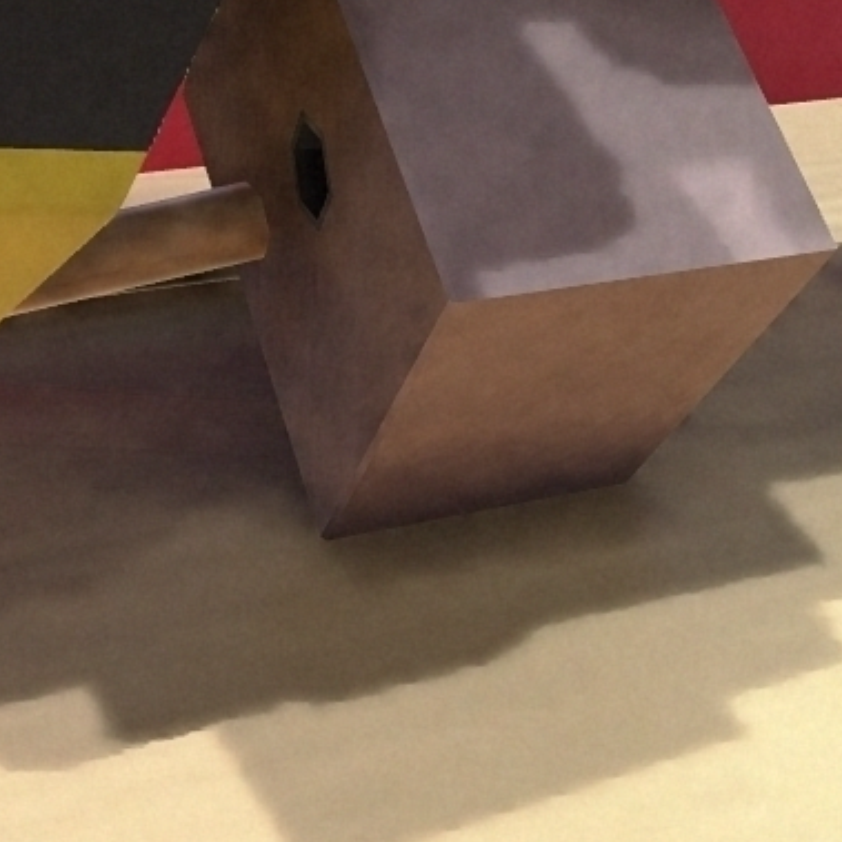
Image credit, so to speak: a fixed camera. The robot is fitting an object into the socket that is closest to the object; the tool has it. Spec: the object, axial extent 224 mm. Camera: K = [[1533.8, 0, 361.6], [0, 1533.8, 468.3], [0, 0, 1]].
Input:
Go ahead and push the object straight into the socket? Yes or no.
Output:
No. Tilt the object's back end 6 deg toward the top of the picture, pivoting on its leading end. Shift the object 4.2 mm toward the top of the picture and 4.4 mm nearer to the camera. Then guide it straight in.
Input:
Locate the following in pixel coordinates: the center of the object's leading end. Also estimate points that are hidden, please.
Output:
(255, 219)
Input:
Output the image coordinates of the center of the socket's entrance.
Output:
(310, 170)
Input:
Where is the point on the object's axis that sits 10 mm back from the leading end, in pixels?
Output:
(161, 240)
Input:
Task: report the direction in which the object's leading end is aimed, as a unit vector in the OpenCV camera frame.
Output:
[0.90, -0.27, 0.35]
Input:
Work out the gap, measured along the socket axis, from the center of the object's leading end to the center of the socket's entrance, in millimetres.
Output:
4.9 mm
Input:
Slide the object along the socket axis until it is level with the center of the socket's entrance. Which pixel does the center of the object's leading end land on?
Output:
(301, 214)
